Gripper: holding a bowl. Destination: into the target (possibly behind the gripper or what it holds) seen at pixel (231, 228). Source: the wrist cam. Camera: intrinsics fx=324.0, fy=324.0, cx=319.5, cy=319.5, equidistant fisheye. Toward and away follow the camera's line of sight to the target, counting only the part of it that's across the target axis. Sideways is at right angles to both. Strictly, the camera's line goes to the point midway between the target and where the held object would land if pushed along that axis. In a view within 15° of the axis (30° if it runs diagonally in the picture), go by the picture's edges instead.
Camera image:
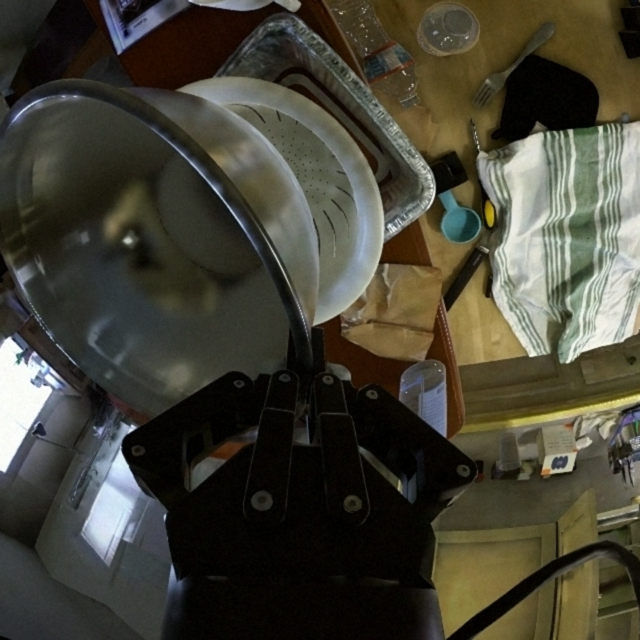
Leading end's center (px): (213, 212)
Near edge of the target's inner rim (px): (334, 137)
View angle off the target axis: 40°
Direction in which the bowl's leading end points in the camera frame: [0.26, -0.65, 0.72]
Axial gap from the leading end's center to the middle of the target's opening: 8 mm
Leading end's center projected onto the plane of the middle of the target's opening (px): (217, 208)
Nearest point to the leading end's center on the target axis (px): (227, 233)

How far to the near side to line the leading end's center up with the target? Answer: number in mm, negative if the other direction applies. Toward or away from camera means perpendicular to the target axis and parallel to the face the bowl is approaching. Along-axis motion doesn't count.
-6

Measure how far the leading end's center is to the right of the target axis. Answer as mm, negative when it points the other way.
-22
